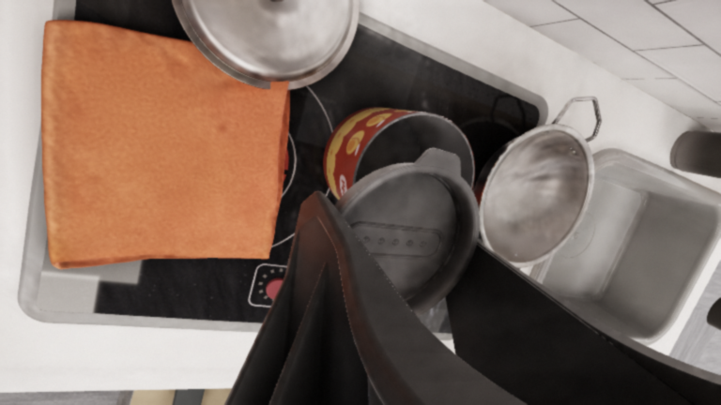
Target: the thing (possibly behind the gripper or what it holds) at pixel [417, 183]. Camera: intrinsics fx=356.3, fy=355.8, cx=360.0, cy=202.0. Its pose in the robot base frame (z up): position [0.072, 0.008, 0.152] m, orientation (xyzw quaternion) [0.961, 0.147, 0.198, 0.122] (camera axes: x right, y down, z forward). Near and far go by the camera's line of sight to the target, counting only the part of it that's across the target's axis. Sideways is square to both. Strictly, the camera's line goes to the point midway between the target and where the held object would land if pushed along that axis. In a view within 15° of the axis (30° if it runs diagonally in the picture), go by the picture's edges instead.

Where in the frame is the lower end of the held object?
(393, 240)
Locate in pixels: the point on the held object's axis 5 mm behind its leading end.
(400, 246)
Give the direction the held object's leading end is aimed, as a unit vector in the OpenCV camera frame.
[-0.42, -0.37, 0.83]
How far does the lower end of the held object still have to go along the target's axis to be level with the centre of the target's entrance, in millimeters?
31.3 mm
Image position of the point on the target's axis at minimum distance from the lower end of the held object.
(456, 202)
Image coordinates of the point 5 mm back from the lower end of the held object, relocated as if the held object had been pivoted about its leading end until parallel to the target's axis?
(399, 245)
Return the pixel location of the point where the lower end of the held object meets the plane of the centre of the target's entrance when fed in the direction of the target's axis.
(364, 213)
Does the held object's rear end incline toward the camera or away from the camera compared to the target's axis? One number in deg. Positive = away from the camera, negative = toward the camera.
7
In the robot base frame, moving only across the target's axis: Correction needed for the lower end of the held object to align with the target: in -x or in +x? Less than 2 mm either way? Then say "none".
+x
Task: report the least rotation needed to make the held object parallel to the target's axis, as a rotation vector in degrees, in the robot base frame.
[-3, -6, 0]
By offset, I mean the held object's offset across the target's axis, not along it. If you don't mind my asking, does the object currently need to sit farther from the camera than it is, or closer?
farther
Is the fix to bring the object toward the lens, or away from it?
Away from the lens, 14.3 mm.
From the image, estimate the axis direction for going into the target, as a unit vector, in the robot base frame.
[0.00, 0.00, -1.00]
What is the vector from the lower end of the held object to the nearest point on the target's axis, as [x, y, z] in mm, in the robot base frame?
[20.6, 20.6, 0.0]
